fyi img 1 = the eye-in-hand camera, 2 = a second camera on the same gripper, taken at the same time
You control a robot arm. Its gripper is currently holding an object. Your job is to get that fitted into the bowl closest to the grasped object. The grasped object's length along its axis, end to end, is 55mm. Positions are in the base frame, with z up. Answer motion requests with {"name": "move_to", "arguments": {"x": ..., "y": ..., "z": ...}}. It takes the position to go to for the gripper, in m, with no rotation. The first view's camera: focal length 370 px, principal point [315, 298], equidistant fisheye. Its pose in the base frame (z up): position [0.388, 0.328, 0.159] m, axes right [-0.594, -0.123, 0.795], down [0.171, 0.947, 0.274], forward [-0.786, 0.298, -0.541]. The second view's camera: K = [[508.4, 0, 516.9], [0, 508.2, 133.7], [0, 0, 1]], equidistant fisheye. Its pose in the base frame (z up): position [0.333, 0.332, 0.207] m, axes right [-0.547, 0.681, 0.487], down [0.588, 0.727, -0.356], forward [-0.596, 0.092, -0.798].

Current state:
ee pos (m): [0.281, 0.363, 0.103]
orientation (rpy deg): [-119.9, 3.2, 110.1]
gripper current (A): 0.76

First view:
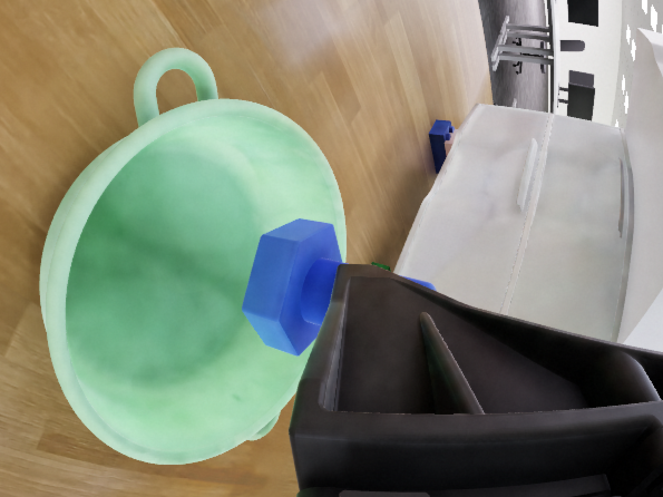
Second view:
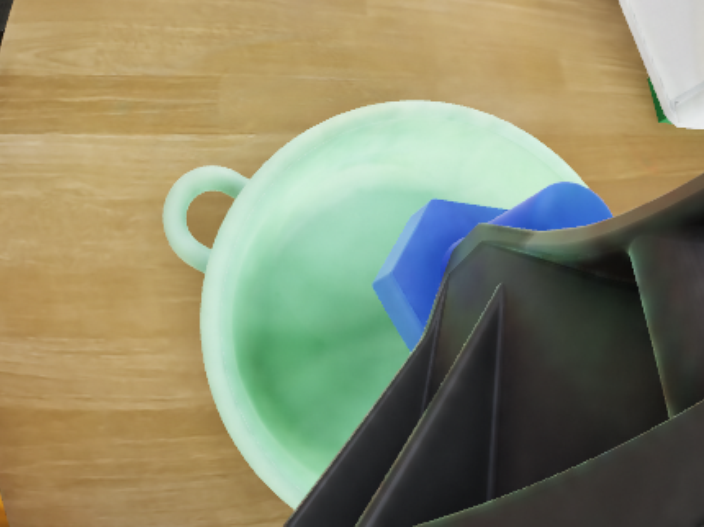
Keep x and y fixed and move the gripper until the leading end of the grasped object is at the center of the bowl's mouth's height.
{"name": "move_to", "arguments": {"x": 0.281, "y": 0.363, "z": 0.085}}
